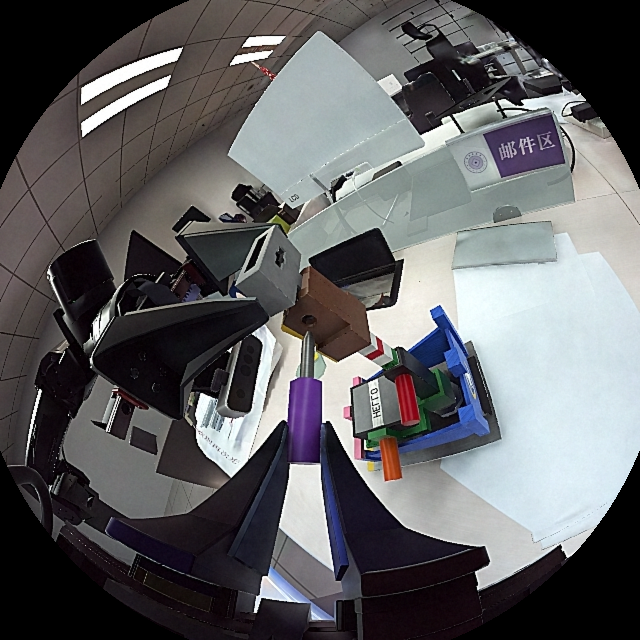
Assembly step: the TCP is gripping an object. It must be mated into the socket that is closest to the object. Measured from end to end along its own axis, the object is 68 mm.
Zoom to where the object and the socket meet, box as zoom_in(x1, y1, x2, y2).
zoom_in(250, 280, 350, 380)
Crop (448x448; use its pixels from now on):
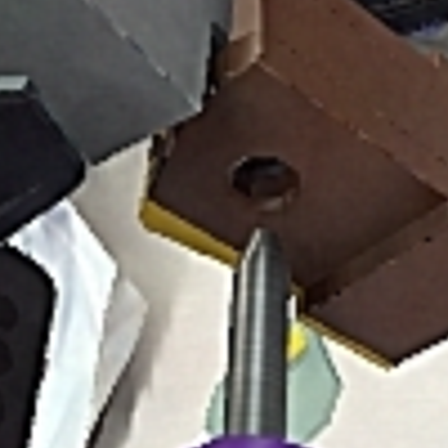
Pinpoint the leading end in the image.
(263, 236)
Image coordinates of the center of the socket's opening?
(262, 183)
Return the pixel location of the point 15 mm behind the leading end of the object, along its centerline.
(258, 343)
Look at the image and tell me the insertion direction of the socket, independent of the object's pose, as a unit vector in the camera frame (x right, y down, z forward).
[0.01, -0.74, 0.67]
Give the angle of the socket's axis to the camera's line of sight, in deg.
48
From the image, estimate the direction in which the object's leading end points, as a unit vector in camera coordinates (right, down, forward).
[0.01, -0.78, 0.63]
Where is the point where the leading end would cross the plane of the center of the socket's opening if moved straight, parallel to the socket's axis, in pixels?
(264, 219)
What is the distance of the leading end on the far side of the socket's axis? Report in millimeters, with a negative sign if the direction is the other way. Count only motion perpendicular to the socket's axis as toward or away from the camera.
6.7
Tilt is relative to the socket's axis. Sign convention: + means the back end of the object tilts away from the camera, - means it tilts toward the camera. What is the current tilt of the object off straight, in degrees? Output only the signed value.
+4
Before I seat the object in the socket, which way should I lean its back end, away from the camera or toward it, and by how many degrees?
Toward the camera, by 4 degrees.
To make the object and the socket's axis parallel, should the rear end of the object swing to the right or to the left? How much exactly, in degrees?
0°
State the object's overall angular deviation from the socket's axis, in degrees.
4
